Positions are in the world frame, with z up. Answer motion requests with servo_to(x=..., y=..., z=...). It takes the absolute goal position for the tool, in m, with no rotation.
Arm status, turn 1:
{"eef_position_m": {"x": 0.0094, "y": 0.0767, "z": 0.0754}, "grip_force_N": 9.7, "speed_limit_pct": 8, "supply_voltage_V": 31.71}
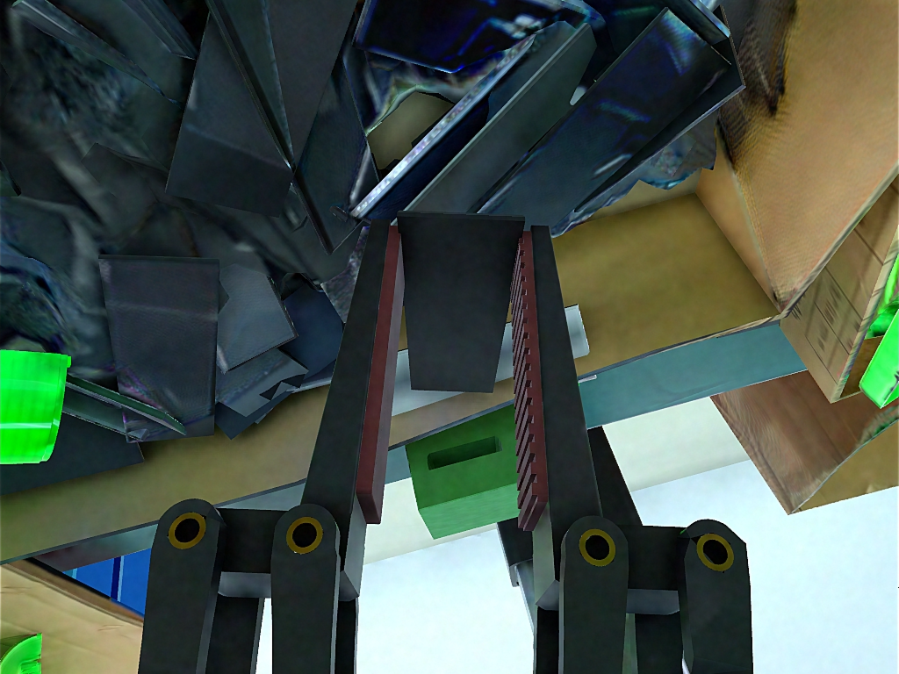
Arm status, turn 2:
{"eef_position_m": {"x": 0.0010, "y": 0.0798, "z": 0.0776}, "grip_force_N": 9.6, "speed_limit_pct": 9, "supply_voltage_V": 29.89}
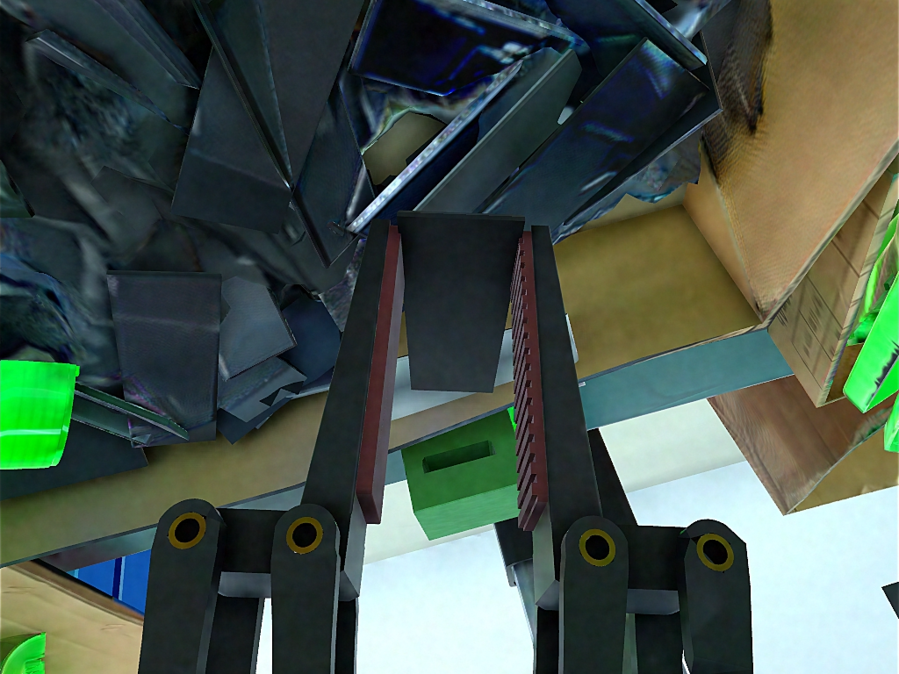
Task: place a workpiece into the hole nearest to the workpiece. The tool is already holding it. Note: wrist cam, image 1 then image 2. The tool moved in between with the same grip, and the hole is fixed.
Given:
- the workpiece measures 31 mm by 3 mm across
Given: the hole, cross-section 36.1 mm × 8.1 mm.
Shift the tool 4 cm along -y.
servo_to(x=0.0010, y=0.0398, z=0.0776)

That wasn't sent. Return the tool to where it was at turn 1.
servo_to(x=0.0094, y=0.0767, z=0.0754)
